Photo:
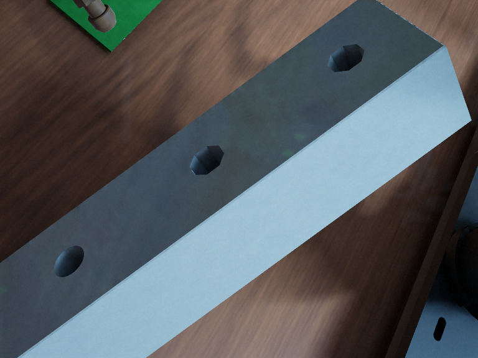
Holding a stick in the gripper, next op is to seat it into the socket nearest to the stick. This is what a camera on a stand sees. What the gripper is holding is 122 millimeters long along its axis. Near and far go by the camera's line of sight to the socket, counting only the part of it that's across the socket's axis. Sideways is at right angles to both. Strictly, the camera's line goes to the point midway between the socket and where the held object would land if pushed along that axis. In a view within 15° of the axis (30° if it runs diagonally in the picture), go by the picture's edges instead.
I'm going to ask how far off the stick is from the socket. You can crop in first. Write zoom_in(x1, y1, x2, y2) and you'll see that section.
zoom_in(40, 0, 320, 280)
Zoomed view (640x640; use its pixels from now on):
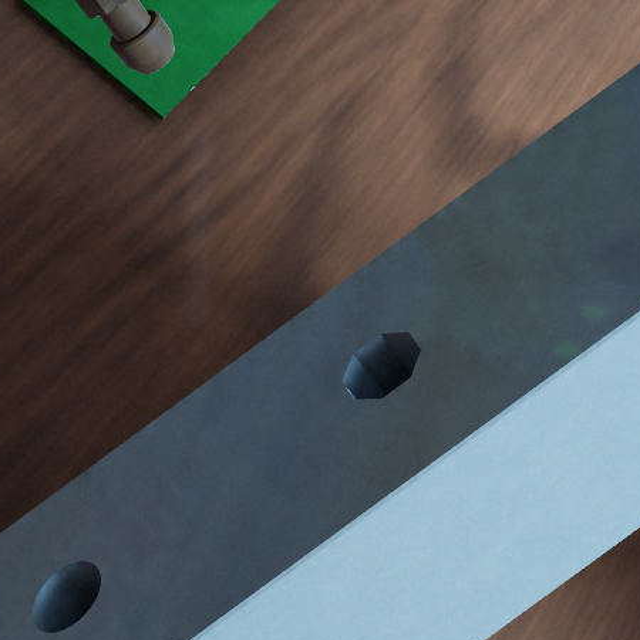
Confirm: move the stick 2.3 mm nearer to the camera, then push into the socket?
No. Tilt the stick's tail end 3° nearer to the camera, pivoting on its leading end. Then make that move, and push it straight in.
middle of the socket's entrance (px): (381, 365)
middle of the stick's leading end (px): (157, 61)
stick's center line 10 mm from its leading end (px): (116, 4)
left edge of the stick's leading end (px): (137, 76)
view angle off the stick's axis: 67°
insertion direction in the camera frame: [0.45, 0.59, 0.67]
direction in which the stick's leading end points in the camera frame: [0.44, 0.63, 0.63]
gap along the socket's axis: 66.1 mm
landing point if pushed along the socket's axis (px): (384, 351)
